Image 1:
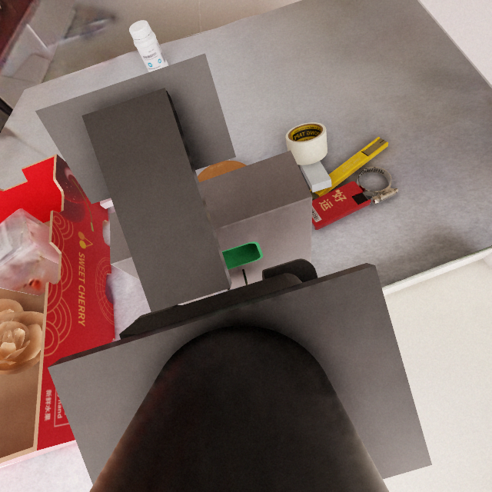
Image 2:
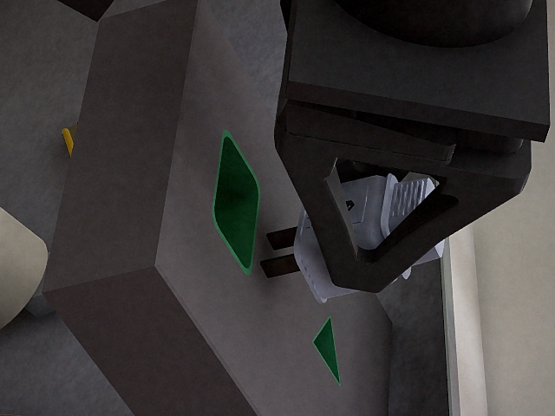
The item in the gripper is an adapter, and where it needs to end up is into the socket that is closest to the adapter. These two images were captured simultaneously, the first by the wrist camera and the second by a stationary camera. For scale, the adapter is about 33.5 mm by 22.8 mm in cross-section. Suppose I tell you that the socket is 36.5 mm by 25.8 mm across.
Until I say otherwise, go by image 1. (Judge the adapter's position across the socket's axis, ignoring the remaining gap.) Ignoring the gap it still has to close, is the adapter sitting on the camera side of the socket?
No
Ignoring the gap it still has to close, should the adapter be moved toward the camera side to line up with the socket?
Yes
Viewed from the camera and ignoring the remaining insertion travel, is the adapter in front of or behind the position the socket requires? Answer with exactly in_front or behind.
behind
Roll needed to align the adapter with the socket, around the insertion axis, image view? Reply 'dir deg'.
ccw 8
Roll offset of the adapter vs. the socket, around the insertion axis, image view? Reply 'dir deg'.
cw 8
